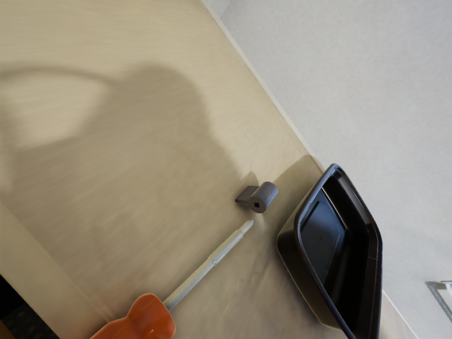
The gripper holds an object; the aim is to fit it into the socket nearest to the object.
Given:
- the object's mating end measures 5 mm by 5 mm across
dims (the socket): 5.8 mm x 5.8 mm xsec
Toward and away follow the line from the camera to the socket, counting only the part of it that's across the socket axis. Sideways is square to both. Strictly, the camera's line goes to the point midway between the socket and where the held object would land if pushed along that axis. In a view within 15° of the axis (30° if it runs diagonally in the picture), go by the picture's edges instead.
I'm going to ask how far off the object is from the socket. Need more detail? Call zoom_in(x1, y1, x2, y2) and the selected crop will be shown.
zoom_in(190, 170, 290, 270)
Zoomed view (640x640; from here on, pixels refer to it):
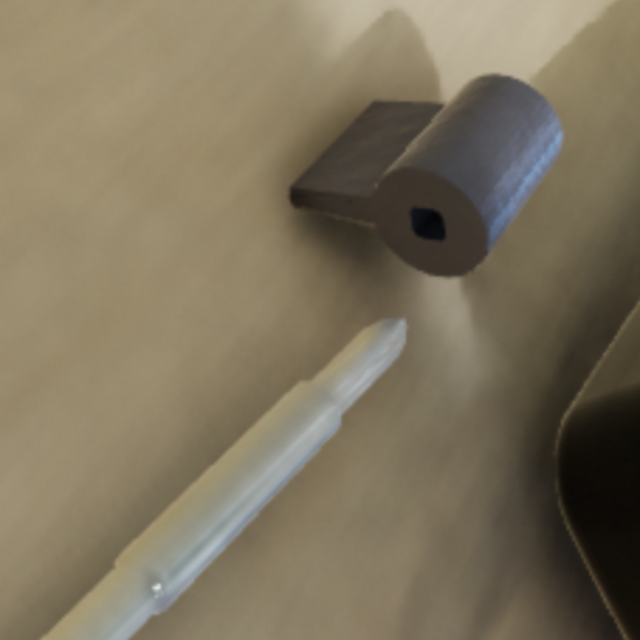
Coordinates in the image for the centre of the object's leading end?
[403, 320]
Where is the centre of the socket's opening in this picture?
[427, 224]
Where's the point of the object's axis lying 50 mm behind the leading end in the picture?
[179, 544]
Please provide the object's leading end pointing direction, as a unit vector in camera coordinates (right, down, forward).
[0.62, -0.35, 0.71]
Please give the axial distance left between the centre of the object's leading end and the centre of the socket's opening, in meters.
0.018 m
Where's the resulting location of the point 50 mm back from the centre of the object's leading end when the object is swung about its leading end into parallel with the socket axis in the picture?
[210, 578]
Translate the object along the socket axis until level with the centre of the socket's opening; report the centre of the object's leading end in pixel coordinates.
[456, 249]
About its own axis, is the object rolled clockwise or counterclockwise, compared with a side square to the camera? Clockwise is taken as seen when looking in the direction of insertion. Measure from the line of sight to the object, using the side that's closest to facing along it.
Clockwise
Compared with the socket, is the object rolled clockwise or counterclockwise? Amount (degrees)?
Can't tell exactly from this view: probably between 2.0° counterclockwise and 30.0° counterclockwise. I'd look again from closer, or from another side.
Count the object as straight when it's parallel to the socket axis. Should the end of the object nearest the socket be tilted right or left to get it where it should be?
left
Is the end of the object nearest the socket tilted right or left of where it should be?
right
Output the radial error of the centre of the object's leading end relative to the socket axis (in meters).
0.006 m
